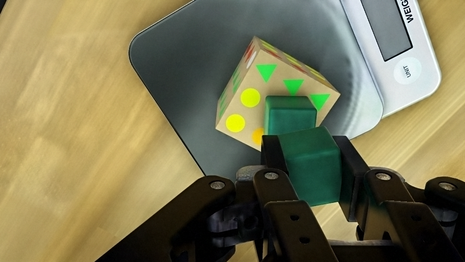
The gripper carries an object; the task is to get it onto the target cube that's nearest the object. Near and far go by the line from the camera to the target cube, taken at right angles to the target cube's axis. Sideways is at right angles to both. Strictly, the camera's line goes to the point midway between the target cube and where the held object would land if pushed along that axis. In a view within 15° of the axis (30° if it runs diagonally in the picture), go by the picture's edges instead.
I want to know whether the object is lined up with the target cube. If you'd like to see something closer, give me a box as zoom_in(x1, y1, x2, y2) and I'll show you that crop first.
zoom_in(230, 70, 350, 190)
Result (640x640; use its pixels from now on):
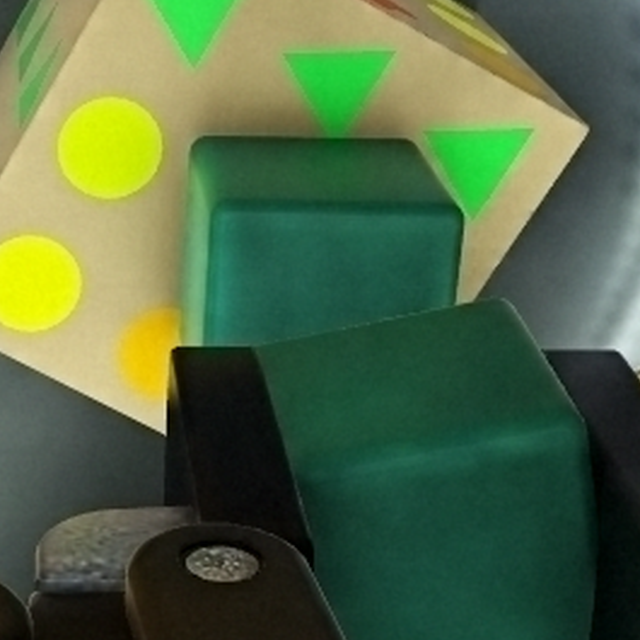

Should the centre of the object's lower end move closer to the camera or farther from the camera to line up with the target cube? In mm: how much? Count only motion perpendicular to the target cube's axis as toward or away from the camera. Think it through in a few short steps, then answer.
Leading end at [383, 447], target cube at [331, 327]
Gap along the axis ≈ 26.8 mm
Pushed straight on, it lands at [335, 331]
Its miss has a component of 4.6 px farther from the camera
Scale that way ≈ 8.99 px/mm
Offset = 4.6 / 8.99 = 0.5 mm
Final answer: Closer, 0.5 mm

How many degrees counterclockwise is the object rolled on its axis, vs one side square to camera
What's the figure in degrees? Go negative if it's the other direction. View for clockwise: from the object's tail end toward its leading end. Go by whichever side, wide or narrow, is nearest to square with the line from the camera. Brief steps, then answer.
Across its leading end, its midline runs from [241, 475] to [527, 418]
Square to the camera, that would run from [248, 496] to [521, 396]
So it's rolled about 10° clockwise
Final answer: -10

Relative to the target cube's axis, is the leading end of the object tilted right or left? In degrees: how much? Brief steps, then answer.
Leading end at [383, 447]
20 mm back along its center line: [426, 559]
If it were straight, that would be at [429, 558]
The difference has a component of 3.7 px left
At about 12.75 px/mm, that's 3.7 / 12.75 = 0.3 mm
Its tail end leans asin(0.3 / 20) = 1° that way, so its leading end points right
Final answer: Right, 1 degree

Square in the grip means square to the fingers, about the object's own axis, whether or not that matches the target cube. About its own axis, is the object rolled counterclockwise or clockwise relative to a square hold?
Counterclockwise

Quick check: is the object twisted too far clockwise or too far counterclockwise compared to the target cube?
counterclockwise

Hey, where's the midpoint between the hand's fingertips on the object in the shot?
[387, 450]

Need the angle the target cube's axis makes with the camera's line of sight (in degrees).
24 degrees

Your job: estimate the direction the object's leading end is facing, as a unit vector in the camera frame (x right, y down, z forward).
[0.01, -0.39, 0.92]
